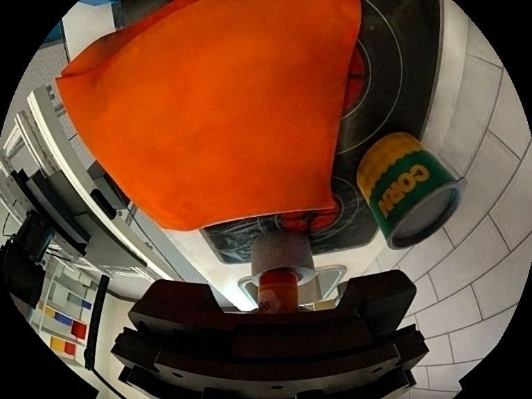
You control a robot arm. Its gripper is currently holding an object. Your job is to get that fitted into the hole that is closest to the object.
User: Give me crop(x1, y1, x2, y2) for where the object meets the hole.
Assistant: crop(230, 230, 330, 330)
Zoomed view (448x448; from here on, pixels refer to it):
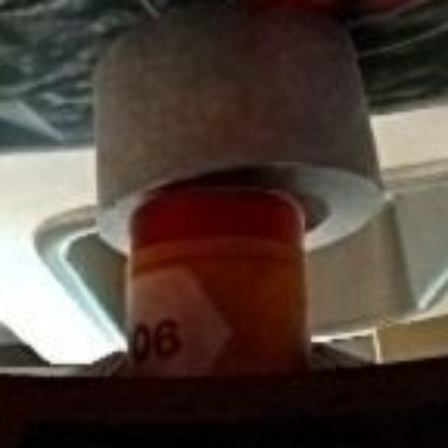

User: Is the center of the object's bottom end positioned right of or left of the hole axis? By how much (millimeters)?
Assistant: Left, 5.2 mm

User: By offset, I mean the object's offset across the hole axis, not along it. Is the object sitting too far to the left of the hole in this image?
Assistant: Yes

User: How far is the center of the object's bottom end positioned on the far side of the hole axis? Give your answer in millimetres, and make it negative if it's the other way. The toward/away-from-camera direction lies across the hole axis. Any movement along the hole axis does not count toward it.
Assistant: -12.6

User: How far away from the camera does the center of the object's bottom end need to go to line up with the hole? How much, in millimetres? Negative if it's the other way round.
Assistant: 12.6
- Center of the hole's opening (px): (243, 223)
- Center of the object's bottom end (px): (215, 212)
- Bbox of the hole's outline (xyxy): [154, 189, 330, 251]
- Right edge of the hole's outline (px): (330, 211)
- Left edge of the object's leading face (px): (129, 215)
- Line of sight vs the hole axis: 71°
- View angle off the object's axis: 71°
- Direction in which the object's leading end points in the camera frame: [0.00, -0.73, 0.68]
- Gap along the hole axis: 1.5 mm
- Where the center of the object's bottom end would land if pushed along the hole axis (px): (215, 205)
